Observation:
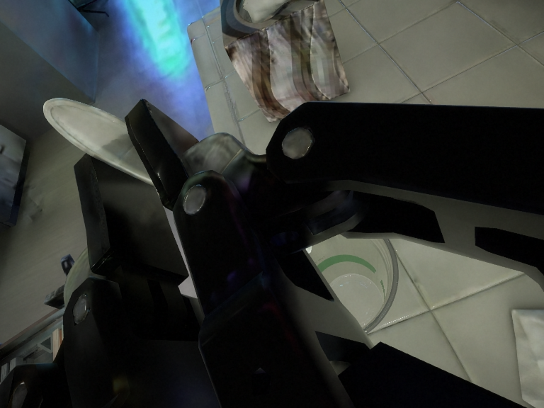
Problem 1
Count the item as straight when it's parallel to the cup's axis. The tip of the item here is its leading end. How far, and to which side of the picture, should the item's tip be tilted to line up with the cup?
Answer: 4° to the left
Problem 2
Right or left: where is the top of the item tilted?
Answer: left
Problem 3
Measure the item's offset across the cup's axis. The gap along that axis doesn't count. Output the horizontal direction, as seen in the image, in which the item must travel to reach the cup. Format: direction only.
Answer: right
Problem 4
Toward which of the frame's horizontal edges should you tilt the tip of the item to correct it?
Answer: Toward the bottom edge
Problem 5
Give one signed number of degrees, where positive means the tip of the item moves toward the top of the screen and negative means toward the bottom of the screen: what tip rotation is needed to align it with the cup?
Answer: -7
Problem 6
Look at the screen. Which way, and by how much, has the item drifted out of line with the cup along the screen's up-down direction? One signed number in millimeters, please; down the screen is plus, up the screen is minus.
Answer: -1.7 mm
